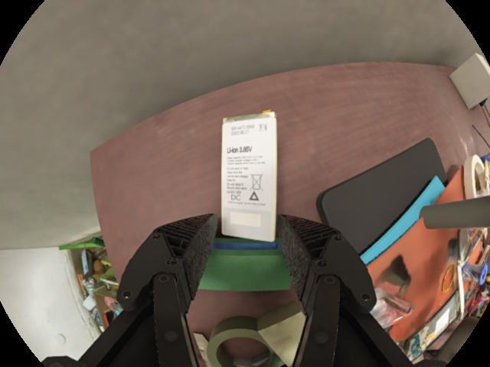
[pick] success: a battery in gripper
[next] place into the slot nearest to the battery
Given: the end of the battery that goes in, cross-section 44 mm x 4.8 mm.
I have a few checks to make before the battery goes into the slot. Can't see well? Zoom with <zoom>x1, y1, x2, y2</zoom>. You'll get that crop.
<zoom>130, 50, 370, 290</zoom>
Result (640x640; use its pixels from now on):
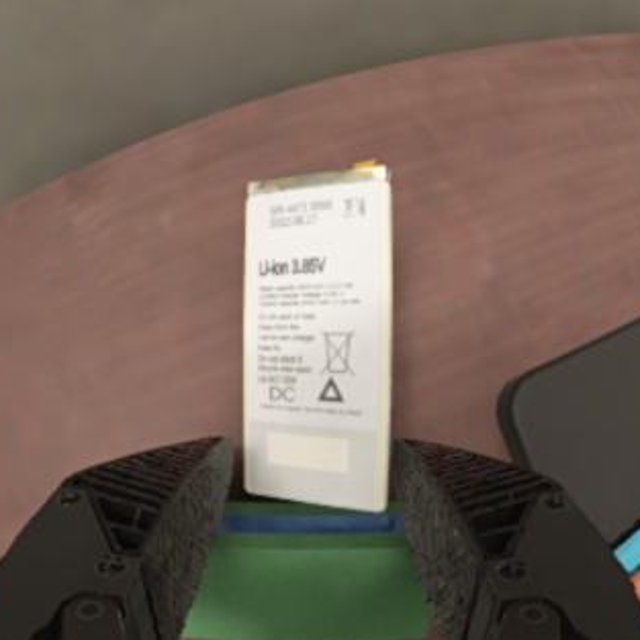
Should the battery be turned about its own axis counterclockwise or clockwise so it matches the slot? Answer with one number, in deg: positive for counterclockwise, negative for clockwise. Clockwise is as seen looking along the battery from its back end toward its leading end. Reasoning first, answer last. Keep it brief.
Across its leading end, its midline runs from (246,491) to (385,512)
Matched to the slot, that would run from (236,500) to (387,502)
So it's rolled about 24° clockwise
Answer: 24
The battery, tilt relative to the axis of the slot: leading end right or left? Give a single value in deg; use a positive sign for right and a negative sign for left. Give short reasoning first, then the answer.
Leading end at (312,502)
50 mm back along its center line: (314,327)
If it were straight, that would be at (311,329)
The difference has a component of 3.4 px right
At about 3.74 px/mm, that's 3.4 / 3.74 = 0.9 mm
Its back end leans asin(0.9 / 50) = 1° that way, so its leading end points left
Answer: -1
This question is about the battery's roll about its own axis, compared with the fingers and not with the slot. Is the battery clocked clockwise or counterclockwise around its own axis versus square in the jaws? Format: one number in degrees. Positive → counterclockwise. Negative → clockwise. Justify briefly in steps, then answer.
Across its leading end, its midline runs from (246,491) to (385,512)
Square in the fingers, that would run from (236,500) to (387,502)
So it's rolled about 24° clockwise
Answer: -24
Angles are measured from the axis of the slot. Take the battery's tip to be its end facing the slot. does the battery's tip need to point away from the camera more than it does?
yes
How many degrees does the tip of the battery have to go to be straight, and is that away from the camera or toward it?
9°, away from the camera
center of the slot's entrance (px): (310,524)
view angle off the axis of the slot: 59°
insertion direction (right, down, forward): [0.01, 0.98, 0.20]
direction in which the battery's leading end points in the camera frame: [-0.01, 1.00, 0.04]
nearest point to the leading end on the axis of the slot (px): (310,501)
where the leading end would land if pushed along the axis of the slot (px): (312,525)
